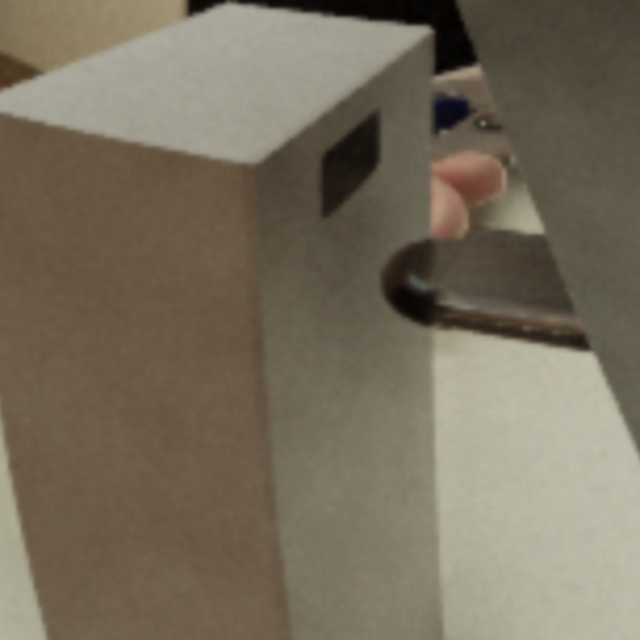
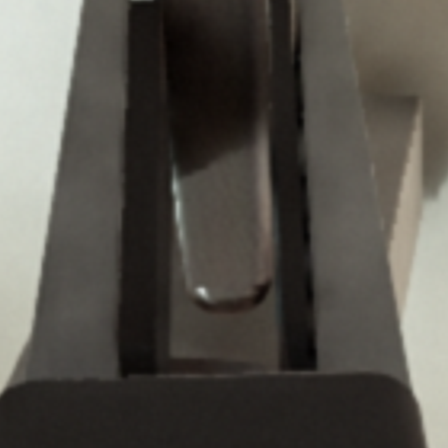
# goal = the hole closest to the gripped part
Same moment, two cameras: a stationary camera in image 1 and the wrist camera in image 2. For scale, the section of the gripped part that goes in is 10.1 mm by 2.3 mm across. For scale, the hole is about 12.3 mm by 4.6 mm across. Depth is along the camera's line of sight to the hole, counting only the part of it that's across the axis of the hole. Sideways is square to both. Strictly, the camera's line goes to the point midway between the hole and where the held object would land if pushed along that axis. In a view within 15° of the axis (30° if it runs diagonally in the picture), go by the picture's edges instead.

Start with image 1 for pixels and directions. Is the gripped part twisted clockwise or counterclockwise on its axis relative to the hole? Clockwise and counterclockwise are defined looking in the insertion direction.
Counterclockwise
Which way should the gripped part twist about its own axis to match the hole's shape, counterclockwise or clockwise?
Clockwise
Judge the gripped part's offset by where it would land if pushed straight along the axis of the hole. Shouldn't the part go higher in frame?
Yes
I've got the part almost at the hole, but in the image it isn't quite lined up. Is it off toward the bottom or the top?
bottom
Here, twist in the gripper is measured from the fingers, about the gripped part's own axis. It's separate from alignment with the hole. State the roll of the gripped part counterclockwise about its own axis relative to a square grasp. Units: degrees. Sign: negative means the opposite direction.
+1
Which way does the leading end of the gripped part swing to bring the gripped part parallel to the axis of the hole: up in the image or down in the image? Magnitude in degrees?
Down, 1°
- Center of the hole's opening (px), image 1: [352, 162]
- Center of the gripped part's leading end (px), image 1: [383, 266]
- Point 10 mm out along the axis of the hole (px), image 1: [500, 180]
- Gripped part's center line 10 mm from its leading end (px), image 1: [534, 288]
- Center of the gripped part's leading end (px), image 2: [230, 316]
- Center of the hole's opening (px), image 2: [208, 372]
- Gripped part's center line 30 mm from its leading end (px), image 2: [211, 70]
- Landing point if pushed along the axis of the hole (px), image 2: [232, 335]
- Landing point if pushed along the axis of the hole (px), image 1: [347, 260]
